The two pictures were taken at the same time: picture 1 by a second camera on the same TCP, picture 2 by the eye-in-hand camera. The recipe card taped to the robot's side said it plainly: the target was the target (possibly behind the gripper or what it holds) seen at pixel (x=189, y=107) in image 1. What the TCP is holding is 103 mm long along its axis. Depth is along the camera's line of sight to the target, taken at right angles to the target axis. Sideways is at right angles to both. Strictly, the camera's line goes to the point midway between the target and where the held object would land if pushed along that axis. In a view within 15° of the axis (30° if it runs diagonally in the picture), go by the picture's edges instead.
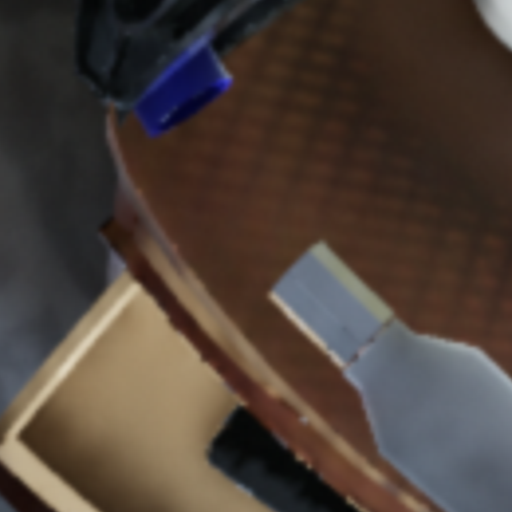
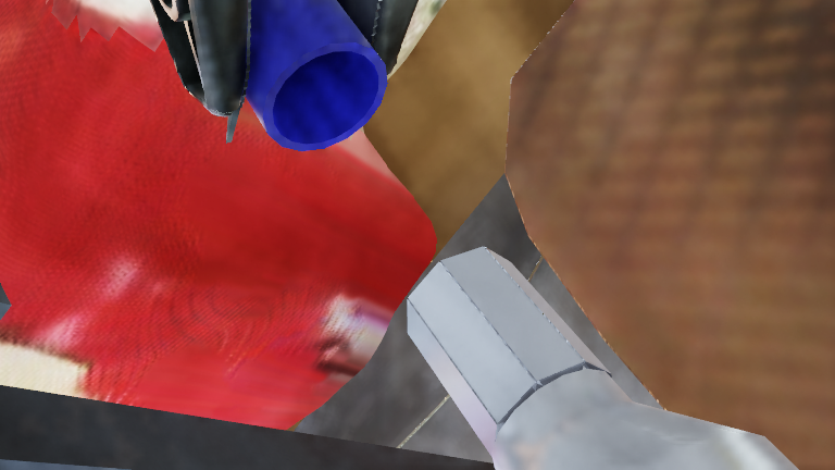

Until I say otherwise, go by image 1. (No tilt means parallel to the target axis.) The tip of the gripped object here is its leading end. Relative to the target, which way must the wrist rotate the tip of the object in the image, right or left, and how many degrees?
Right, 10 degrees
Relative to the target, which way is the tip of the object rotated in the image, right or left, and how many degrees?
Left, 10 degrees
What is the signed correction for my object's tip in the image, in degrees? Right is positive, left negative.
10°
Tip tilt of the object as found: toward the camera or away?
As found, the tip is tilted 10° away from the camera.
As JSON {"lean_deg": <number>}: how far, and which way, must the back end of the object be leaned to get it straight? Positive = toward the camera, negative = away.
{"lean_deg": -10}
